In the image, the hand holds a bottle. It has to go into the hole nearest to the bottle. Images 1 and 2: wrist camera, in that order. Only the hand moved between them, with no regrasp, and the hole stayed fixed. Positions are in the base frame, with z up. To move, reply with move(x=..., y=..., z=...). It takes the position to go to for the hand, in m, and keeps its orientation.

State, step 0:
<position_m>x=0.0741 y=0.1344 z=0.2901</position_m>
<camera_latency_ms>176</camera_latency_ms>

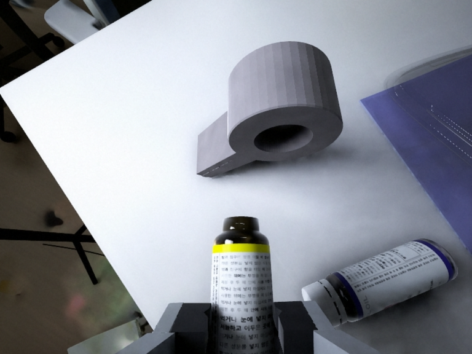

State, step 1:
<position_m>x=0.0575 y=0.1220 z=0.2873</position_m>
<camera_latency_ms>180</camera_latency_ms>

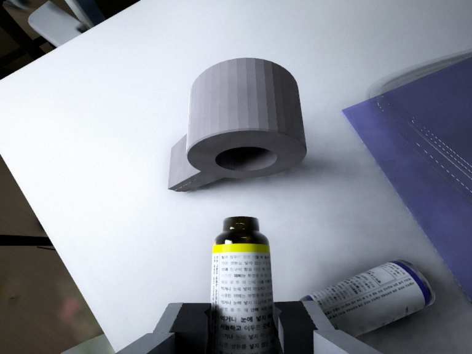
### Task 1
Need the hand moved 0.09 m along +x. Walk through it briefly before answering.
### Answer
Now at x=0.0575 y=0.1220 z=0.2873
Move by x=0.0900 y=0.0000 z=0.0000
x: 0.0575 + 0.0900 = 0.1475
y: 0.1220 + 0.0000 = 0.1220
z: 0.2873 + 0.0000 = 0.2873
Answer: move(x=0.1475, y=0.1220, z=0.2873)
